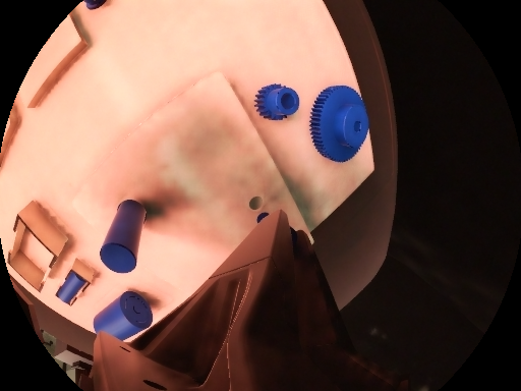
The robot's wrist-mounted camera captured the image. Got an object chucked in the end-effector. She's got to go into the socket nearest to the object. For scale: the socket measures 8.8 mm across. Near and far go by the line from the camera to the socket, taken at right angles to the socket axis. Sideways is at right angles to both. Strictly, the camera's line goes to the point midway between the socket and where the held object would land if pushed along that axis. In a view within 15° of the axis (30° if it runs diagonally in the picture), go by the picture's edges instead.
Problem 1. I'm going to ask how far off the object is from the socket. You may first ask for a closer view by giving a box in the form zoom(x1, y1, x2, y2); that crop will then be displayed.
zoom(200, 160, 310, 270)
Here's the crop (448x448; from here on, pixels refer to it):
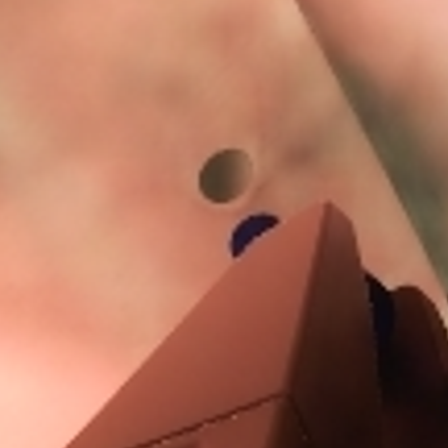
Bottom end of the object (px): [258, 240]
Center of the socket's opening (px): [227, 176]
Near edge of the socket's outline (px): [210, 158]
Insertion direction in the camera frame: [-0.42, -0.39, 0.82]
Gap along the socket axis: 14.5 mm
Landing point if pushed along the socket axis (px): [216, 192]
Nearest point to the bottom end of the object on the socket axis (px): [271, 222]
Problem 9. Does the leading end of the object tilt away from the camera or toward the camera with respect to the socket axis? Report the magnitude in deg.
Can't tell exactly from this view: somewhere between 1° toward and 30° away. I'd look again from closer, or from another side.
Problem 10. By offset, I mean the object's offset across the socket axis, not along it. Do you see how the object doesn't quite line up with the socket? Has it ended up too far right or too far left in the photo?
It's ended up too far left.
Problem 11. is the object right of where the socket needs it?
no
